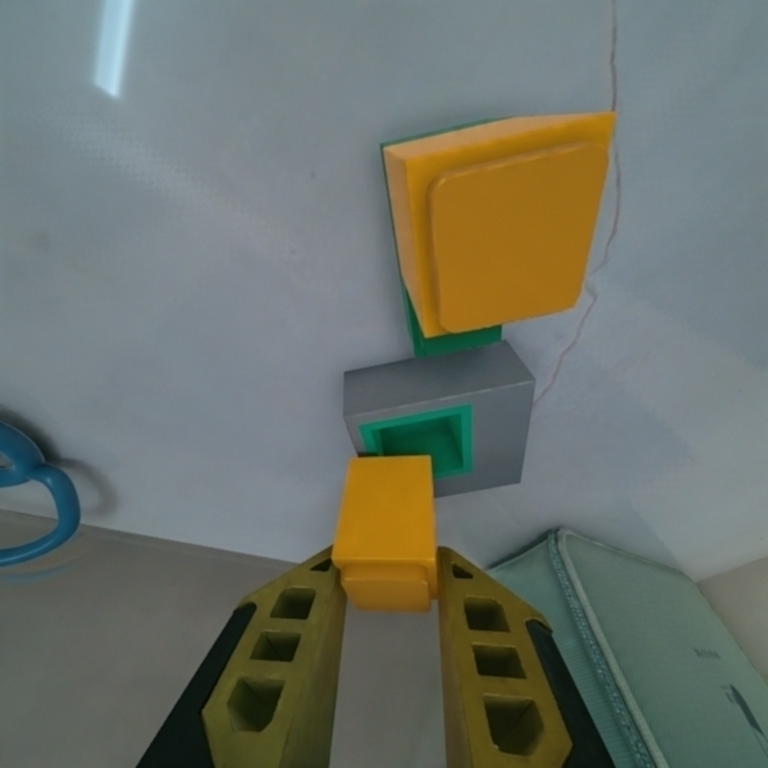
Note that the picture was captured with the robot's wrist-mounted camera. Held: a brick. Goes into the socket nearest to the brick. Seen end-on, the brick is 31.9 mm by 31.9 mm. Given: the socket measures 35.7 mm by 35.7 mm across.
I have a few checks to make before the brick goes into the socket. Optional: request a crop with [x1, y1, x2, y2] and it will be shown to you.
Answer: [260, 380, 540, 660]
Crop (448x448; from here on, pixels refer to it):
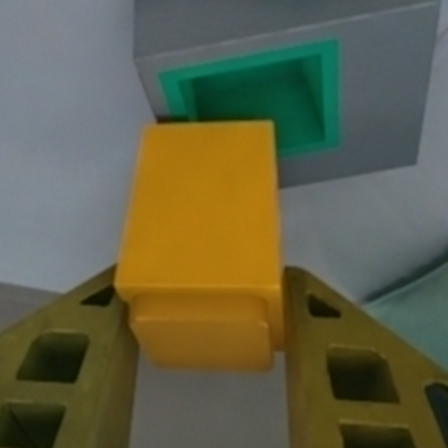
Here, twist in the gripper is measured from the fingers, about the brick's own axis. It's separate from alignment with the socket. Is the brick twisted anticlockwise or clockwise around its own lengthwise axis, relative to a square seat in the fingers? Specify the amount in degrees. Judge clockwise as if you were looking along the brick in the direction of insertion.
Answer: Anticlockwise, 5°
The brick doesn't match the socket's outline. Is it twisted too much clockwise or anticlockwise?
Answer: clockwise
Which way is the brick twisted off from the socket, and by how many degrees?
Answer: Clockwise, 2°
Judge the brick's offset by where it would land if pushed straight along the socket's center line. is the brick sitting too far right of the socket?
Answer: no
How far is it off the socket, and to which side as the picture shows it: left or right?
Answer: 13.1 mm to the left
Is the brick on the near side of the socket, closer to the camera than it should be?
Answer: No
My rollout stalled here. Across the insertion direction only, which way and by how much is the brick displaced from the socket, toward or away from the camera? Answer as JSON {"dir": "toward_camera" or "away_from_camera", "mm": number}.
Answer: {"dir": "away_from_camera", "mm": 8.1}
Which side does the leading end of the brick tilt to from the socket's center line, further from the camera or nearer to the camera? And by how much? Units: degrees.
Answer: Further, 1°
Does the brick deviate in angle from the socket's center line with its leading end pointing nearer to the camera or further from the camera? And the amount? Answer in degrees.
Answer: Further, 1°
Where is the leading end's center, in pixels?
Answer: [214, 161]
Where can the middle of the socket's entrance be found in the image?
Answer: [256, 113]
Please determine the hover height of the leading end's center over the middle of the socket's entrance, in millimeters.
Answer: 6.8 mm
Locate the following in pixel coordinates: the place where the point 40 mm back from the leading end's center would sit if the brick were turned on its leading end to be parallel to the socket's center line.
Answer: [236, 329]
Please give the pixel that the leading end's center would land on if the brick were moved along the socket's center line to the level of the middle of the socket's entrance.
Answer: [212, 139]
